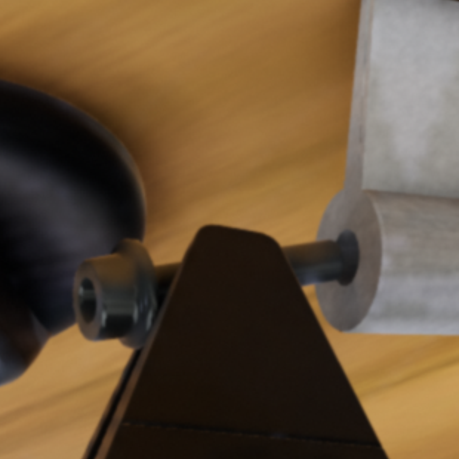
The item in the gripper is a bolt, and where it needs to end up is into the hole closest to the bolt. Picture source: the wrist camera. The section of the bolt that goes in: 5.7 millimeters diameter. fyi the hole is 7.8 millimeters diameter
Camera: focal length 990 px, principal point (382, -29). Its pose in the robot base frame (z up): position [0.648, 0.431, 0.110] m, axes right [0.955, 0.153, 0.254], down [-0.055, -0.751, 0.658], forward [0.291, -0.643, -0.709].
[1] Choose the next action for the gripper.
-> Swing the bolt's tail end 10° up in the image and 7° away from the camera, pivoting on its leading end. Then guide it straight in.
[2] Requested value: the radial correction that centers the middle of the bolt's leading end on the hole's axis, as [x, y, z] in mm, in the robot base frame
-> [0.0, 0.1, -0.4]
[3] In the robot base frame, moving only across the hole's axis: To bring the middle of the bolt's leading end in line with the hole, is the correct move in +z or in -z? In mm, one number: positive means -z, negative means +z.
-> +0.4
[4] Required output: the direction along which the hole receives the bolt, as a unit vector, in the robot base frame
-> [0.95, -0.33, 0.00]
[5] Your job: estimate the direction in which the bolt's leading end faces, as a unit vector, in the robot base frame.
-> [0.93, -0.31, -0.21]
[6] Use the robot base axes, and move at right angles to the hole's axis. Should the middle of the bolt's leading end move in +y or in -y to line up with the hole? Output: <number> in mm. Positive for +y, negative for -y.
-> +0.1
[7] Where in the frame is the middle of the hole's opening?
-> (345, 257)
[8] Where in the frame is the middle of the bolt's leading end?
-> (333, 259)
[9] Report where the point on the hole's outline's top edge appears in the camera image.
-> (347, 229)
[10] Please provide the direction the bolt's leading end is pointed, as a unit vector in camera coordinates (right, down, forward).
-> [0.78, 0.04, 0.62]
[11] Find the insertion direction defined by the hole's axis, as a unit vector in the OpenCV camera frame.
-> [0.85, 0.19, 0.48]
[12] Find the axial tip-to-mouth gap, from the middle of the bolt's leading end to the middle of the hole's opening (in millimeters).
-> 2.1 mm
